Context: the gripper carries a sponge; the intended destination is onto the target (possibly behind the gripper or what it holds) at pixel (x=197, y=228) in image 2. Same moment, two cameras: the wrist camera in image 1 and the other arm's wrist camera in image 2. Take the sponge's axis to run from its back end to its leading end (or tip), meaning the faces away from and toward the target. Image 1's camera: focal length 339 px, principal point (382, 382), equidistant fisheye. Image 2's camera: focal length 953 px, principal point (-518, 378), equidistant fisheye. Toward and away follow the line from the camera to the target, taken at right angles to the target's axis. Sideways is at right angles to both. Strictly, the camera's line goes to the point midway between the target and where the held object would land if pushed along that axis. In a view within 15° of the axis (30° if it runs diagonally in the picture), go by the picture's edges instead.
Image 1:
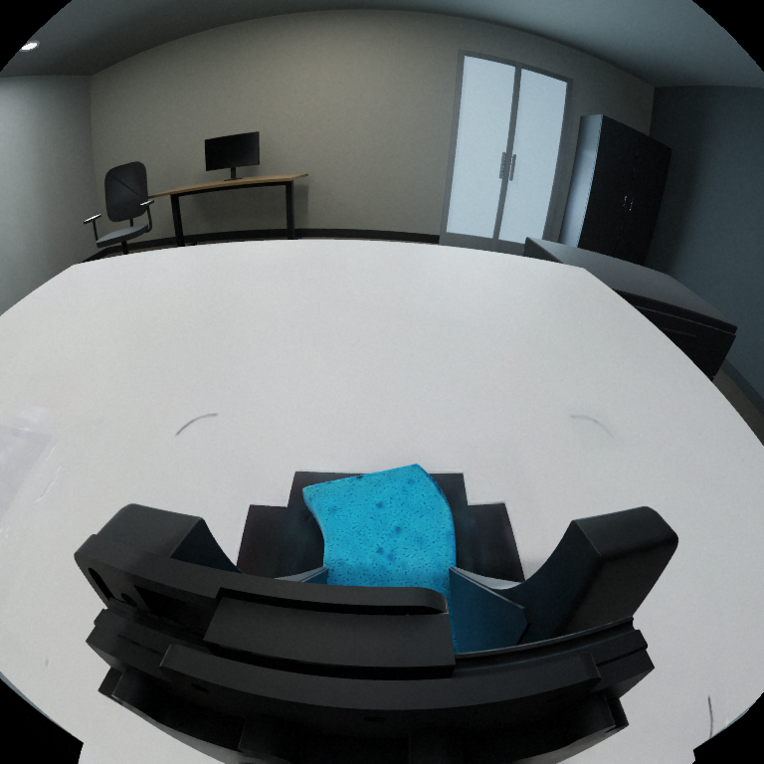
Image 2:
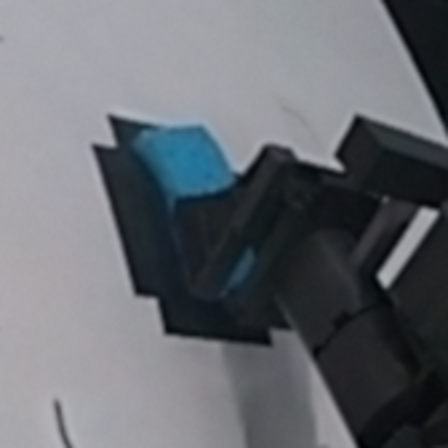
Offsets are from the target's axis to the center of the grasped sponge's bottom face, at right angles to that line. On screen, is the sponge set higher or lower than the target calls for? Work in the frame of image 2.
higher
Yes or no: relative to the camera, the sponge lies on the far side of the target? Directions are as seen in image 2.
Yes
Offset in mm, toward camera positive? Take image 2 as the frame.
-6 mm
